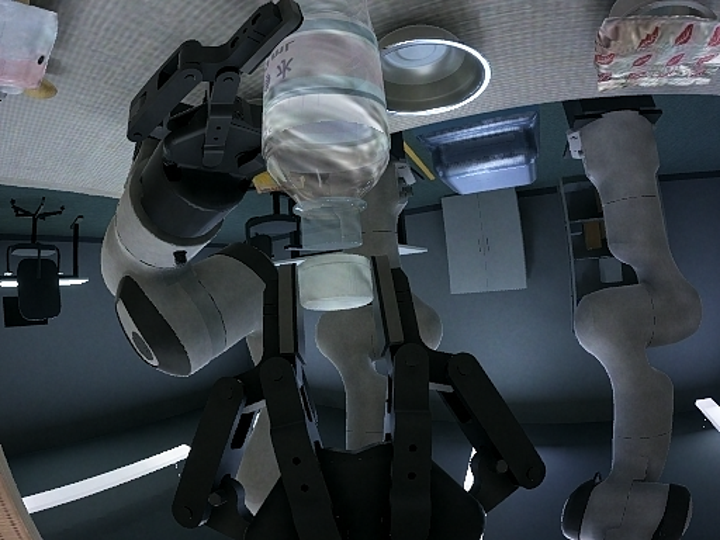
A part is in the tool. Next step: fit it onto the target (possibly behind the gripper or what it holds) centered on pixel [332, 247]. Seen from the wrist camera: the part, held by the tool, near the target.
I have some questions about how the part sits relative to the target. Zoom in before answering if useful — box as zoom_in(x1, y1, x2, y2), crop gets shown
zoom_in(250, 190, 400, 340)
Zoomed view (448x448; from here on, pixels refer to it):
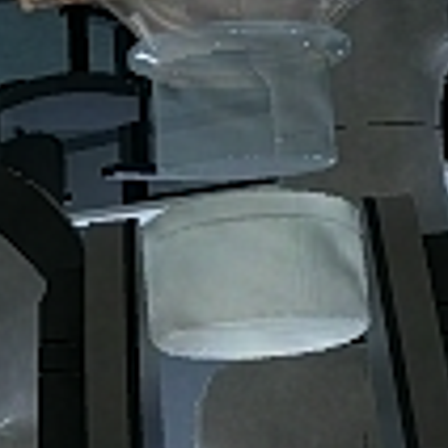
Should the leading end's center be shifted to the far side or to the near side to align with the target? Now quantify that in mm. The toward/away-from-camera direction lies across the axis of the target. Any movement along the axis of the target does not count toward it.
Hard to tell from this view: somewhere between 8 mm to the near side and 13 mm to the far side. I'd look again from closer, or from another side.
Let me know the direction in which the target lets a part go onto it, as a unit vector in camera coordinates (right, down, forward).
[-0.08, -1.00, 0.04]
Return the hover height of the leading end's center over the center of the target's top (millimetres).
8 mm
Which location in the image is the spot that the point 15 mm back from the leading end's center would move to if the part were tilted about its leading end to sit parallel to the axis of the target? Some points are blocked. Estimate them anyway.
(259, 333)
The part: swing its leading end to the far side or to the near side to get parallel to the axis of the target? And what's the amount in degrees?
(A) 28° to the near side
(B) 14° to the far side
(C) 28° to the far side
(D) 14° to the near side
D
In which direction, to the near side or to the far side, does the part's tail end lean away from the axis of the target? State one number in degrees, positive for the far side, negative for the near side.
-14
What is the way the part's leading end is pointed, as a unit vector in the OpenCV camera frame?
[-0.10, -0.96, 0.27]
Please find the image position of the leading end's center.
(250, 226)
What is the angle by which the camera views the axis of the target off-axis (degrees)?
83°
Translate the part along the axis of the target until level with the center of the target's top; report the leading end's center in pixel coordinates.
(246, 170)
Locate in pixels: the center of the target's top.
(247, 170)
